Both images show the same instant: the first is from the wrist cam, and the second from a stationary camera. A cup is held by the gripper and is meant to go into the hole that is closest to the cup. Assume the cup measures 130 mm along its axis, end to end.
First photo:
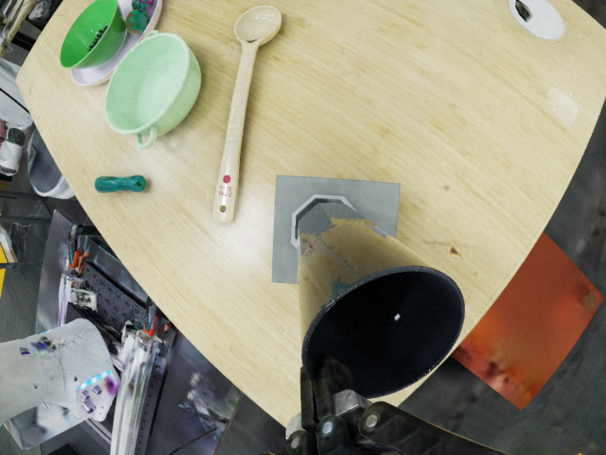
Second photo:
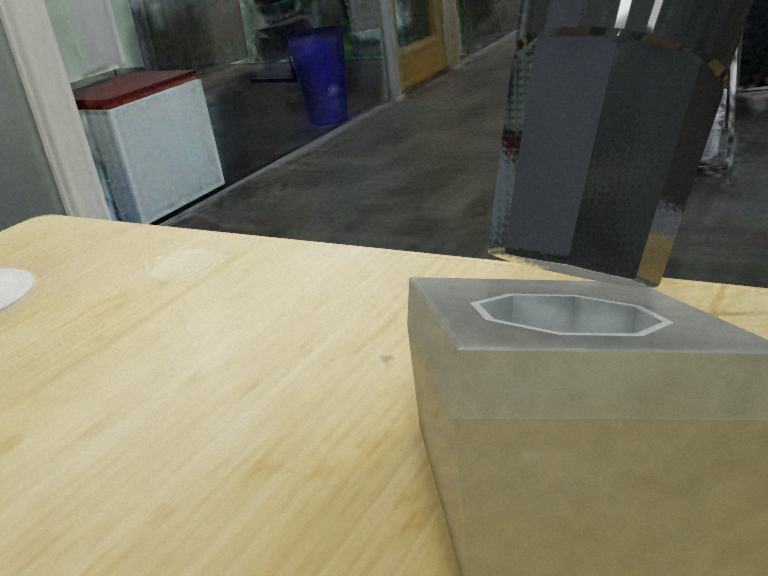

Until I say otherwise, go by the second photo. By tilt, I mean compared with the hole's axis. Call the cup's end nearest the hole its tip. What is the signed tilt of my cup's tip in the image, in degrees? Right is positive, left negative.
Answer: -7.7°
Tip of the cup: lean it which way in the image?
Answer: Right
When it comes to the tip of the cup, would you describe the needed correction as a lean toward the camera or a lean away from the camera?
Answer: Away
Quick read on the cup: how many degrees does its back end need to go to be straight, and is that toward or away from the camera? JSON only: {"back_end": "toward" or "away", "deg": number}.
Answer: {"back_end": "toward", "deg": 12.2}
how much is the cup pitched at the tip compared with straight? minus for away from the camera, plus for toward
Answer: +12.2°
